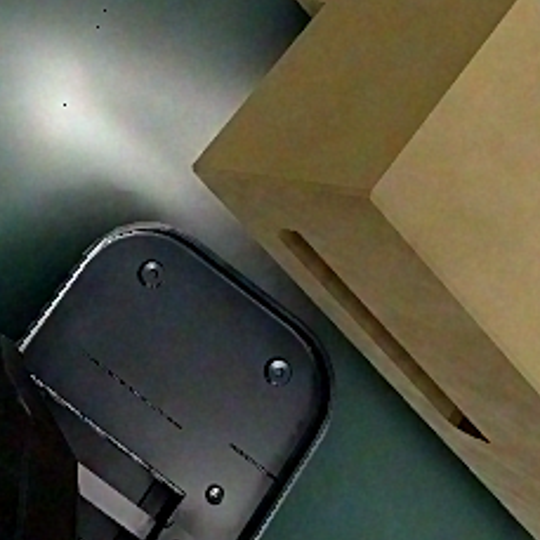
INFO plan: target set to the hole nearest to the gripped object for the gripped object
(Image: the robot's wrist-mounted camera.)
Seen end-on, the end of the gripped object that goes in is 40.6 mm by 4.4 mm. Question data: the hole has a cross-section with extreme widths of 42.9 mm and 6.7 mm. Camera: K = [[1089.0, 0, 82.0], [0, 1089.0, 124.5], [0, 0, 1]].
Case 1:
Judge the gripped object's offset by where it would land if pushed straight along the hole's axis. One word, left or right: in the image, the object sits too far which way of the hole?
left
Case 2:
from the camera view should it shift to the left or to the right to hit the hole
to the right
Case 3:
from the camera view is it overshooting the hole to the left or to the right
to the left
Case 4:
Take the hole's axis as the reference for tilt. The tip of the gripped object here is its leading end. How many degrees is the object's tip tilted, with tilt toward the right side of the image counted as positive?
-3°
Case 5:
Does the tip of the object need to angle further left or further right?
Further right
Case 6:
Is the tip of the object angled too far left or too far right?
Too far left
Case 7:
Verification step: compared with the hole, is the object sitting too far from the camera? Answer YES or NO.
YES
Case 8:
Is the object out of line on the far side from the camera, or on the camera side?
On the far side from the camera, 9 mm.
